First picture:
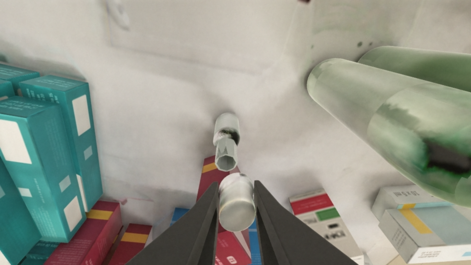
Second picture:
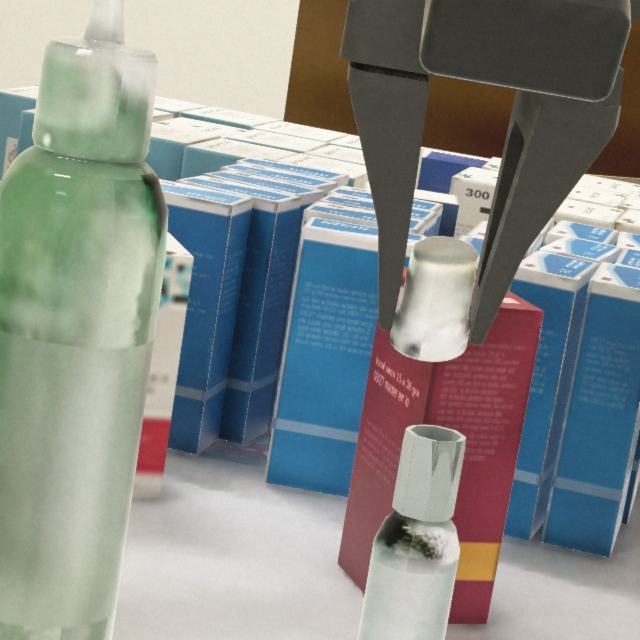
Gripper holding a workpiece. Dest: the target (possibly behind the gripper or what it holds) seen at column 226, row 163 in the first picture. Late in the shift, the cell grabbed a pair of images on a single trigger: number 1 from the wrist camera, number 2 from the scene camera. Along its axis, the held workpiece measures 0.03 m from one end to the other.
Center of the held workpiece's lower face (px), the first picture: (235, 187)
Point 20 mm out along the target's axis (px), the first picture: (225, 181)
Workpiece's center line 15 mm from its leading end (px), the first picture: (236, 200)
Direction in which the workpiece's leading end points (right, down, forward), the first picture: [-0.02, -0.19, 0.98]
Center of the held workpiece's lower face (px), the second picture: (428, 343)
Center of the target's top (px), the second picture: (436, 433)
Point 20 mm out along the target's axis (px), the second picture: (448, 365)
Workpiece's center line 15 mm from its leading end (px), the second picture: (436, 296)
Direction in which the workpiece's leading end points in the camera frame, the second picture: [-0.13, 0.85, 0.50]
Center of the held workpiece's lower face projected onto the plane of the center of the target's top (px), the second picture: (413, 429)
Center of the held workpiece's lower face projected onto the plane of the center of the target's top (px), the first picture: (234, 162)
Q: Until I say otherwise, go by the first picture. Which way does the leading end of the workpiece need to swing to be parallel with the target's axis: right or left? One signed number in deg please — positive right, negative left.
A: 0
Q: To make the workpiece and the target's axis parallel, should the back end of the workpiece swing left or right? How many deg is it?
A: 0 degrees
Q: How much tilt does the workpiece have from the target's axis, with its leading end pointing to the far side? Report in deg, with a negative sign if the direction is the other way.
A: +18
